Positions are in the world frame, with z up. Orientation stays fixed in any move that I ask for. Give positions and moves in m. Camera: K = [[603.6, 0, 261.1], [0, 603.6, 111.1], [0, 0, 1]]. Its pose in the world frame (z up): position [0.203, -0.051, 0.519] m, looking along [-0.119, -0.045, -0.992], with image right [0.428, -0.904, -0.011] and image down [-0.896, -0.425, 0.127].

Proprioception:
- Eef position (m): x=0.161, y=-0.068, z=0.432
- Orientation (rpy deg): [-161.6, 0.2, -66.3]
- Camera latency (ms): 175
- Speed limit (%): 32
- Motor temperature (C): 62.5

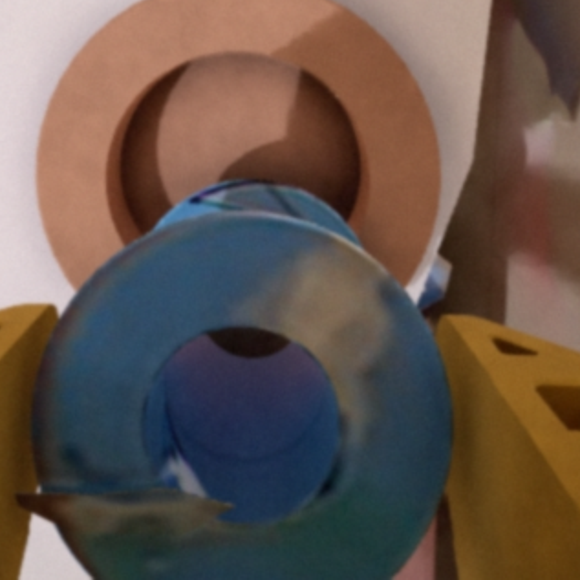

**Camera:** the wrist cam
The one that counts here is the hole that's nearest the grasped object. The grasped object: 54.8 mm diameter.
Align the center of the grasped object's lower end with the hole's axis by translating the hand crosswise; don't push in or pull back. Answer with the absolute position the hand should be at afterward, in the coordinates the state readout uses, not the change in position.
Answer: x=0.182, y=-0.054, z=0.432
